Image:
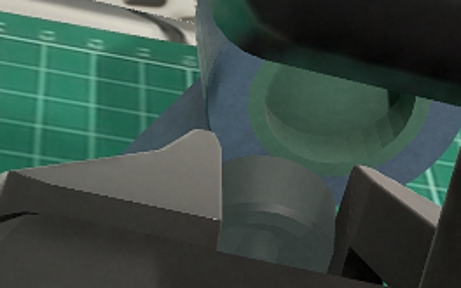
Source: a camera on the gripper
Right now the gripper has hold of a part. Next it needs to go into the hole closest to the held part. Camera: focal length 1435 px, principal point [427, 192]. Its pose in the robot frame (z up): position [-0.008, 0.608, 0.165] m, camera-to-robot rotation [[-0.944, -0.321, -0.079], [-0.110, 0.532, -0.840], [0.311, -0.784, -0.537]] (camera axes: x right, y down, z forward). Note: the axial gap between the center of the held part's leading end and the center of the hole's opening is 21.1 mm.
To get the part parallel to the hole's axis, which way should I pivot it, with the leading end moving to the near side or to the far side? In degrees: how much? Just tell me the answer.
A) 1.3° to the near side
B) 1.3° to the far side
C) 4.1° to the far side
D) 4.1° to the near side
C

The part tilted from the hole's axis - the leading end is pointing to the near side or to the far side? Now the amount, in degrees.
near side, 4.1°

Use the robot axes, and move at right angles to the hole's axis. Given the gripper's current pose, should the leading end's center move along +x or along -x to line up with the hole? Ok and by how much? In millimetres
-x, 12 mm

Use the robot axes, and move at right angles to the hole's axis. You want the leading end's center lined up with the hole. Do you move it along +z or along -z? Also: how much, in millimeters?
+z, 7 mm

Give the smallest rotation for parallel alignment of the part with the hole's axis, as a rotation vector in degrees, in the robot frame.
[8, 3, 8]

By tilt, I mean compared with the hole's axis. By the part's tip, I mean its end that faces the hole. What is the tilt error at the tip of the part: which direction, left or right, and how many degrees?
Right, 10.7°

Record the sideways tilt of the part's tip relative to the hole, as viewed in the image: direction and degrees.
Right, 10.7°

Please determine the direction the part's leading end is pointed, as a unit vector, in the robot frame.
[0.18, -0.97, 0.14]

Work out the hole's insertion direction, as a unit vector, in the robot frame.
[0.32, -0.95, 0.00]
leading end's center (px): [263, 205]
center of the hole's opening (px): [341, 101]
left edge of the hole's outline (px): [265, 117]
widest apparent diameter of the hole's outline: 152 px
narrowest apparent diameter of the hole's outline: 124 px
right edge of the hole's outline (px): [415, 86]
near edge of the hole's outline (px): [328, 38]
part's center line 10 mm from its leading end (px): [258, 255]
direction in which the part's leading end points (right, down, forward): [-0.02, -0.69, 0.73]
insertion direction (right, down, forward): [-0.19, -0.61, 0.77]
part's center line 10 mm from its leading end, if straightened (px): [270, 250]
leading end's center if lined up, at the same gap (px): [362, 182]
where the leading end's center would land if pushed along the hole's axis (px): [249, 123]
